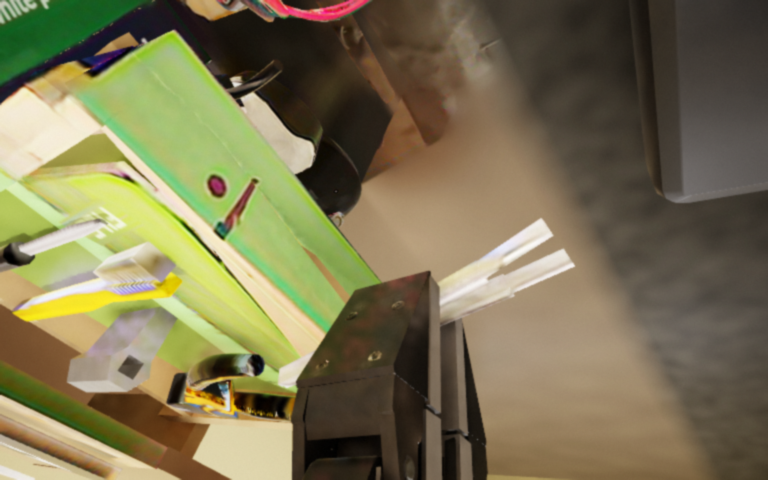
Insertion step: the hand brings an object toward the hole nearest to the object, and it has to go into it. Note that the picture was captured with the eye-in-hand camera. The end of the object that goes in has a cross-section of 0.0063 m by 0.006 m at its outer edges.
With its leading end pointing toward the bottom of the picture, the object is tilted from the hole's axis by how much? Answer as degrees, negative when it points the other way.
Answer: 19

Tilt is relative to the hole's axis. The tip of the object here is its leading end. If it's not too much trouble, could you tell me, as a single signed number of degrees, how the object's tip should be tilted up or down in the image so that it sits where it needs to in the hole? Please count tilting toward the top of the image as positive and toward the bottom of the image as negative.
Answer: +19°

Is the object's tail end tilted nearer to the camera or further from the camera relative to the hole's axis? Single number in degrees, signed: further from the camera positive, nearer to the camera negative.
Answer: 9
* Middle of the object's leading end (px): (282, 378)
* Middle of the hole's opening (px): (131, 367)
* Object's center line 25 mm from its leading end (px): (341, 350)
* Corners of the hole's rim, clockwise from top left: (129, 354), (144, 363), (132, 379), (117, 370)
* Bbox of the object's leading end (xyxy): [277, 368, 286, 388]
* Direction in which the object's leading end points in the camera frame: [-0.84, 0.46, 0.28]

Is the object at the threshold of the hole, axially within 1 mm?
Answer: No
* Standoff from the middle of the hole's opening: 99.5 mm
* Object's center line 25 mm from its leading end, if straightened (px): (339, 376)
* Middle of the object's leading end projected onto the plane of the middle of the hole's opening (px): (132, 383)
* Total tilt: 20°
